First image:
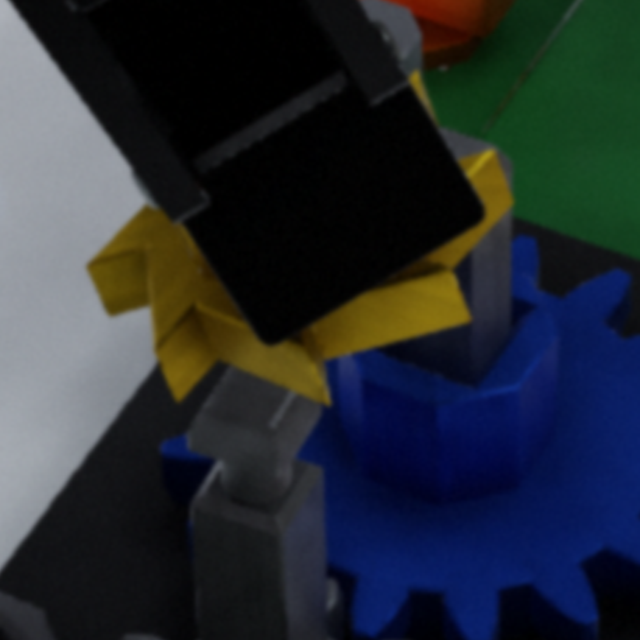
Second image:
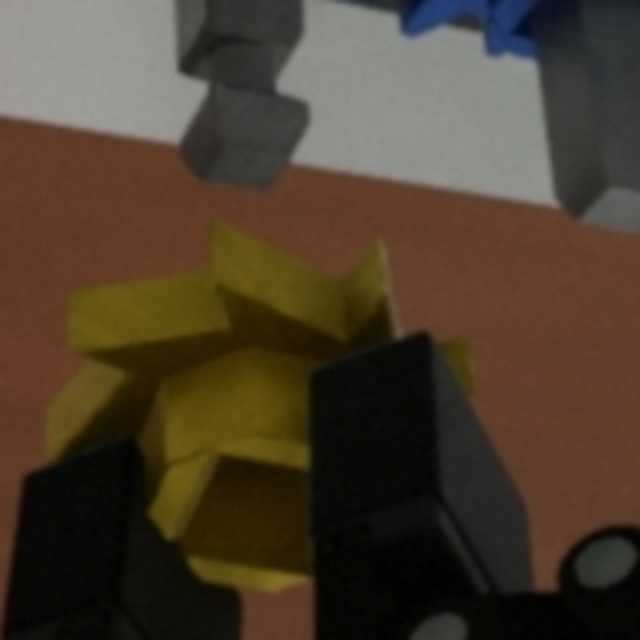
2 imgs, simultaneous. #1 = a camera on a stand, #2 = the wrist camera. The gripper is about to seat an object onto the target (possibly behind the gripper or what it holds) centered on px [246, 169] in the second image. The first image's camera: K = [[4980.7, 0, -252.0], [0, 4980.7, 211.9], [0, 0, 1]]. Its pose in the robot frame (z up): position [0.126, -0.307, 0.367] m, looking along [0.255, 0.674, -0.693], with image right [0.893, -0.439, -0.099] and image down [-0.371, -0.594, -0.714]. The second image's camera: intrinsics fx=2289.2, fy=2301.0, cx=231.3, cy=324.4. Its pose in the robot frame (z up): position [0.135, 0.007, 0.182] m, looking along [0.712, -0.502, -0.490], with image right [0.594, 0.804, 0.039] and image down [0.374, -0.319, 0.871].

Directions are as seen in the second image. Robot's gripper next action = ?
Tilt the object's back end 15° further from the camera, pivoting on its leading end. Move the object 4.7 mm nearer to the camera. Then guide it straight on.
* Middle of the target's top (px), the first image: (253, 392)
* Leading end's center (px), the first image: (310, 262)
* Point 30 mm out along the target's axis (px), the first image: (241, 108)
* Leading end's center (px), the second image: (255, 369)
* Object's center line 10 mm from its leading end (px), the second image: (261, 473)
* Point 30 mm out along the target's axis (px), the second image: (265, 538)
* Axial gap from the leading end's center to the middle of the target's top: 14.5 mm
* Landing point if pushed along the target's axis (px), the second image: (246, 203)
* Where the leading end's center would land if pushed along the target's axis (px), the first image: (314, 396)
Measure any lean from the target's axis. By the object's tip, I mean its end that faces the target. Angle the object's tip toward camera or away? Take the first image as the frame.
away
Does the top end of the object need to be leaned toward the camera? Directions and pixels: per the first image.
Yes
